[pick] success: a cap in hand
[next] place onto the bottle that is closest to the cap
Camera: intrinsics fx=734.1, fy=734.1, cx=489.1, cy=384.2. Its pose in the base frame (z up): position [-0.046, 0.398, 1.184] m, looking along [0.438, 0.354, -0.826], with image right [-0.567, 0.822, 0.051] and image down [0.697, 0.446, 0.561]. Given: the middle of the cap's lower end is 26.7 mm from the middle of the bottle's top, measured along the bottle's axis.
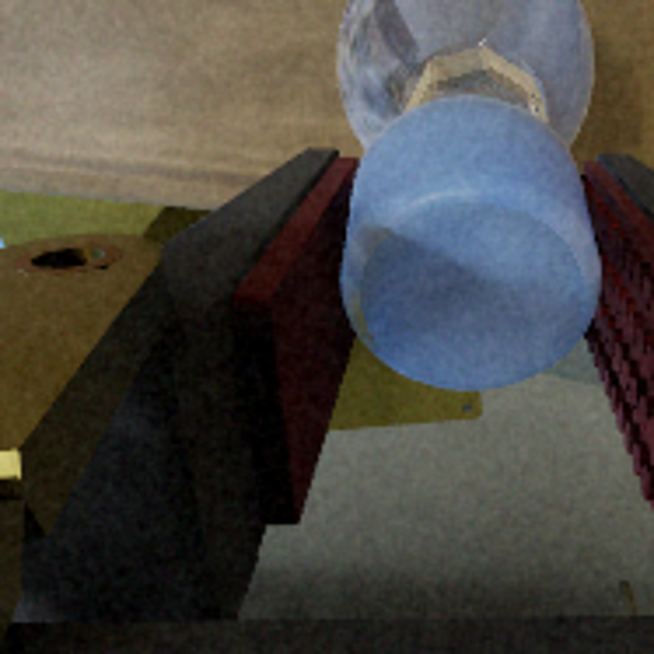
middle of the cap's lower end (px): (468, 206)
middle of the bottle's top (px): (478, 150)
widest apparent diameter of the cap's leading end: 229 px
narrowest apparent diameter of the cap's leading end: 205 px
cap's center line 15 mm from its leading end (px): (471, 266)
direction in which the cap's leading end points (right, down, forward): [-0.04, -0.68, 0.73]
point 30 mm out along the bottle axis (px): (487, 215)
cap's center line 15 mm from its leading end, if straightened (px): (471, 250)
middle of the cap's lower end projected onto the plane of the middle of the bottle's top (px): (463, 149)
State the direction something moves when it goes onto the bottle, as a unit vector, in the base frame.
[0.00, 0.00, -1.00]
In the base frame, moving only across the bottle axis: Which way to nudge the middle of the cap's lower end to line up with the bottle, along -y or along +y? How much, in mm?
2.2 mm +y
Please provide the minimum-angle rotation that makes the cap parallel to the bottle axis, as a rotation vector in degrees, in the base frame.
[5, -8, 0]
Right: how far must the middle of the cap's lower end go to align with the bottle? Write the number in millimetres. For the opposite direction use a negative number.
2.5
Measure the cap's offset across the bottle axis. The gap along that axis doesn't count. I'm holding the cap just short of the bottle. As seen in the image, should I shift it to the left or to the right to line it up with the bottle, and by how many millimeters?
To the right, 2.5 mm
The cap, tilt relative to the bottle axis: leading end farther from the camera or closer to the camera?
closer
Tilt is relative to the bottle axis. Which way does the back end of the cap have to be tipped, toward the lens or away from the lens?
Toward the lens
